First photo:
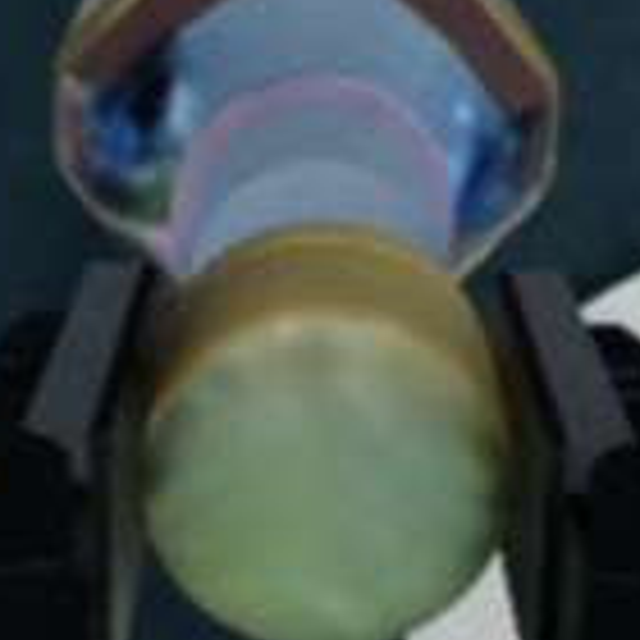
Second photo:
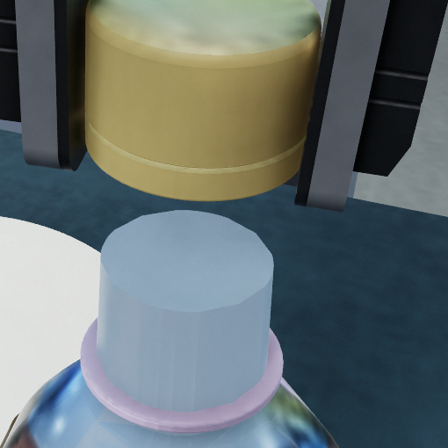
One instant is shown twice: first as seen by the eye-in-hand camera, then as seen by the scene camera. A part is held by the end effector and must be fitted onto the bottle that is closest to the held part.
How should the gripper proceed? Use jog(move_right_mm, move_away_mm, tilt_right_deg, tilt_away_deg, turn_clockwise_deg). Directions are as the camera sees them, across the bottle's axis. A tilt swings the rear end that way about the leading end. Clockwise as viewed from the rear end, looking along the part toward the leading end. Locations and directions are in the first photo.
jog(-0.1, -2.1, 1, 1, 0)
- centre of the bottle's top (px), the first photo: (316, 279)
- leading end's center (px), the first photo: (322, 378)
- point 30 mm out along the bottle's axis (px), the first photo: (322, 410)
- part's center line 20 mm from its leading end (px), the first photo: (324, 482)
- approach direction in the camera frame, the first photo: [-0.01, -0.21, 0.98]
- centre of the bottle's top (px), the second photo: (187, 257)
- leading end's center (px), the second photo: (195, 142)
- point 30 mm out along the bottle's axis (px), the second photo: (199, 80)
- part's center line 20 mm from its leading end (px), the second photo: (205, 11)
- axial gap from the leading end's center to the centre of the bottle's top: 19 mm
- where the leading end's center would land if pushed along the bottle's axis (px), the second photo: (188, 249)
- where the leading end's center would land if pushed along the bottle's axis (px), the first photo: (318, 298)
